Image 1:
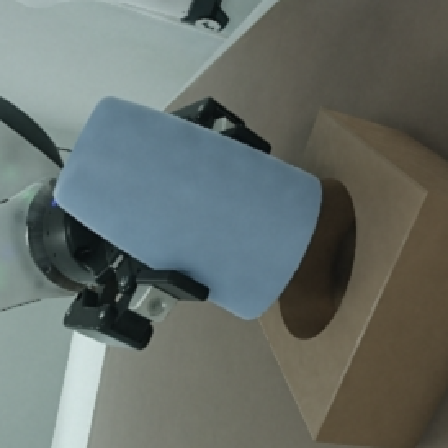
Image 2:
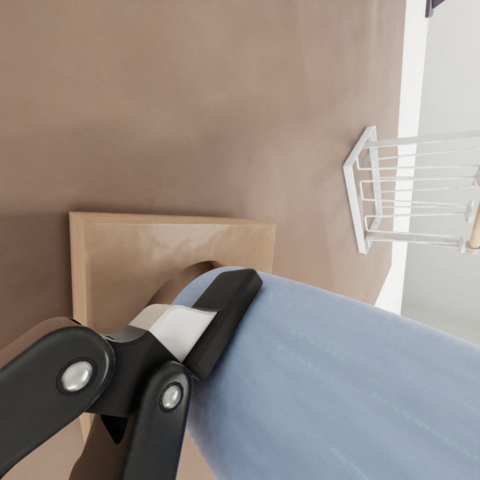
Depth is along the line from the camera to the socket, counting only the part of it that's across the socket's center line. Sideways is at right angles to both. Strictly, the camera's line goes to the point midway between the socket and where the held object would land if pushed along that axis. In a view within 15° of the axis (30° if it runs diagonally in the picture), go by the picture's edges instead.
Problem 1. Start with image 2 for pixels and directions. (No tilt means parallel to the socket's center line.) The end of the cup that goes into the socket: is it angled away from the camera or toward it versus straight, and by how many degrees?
Away from the camera, 15°

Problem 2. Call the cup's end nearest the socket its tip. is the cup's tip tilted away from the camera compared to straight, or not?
yes

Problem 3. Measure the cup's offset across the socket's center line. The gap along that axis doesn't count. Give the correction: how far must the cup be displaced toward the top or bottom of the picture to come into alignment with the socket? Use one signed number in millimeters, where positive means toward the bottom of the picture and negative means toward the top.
+4 mm

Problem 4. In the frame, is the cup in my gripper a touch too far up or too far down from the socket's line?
up
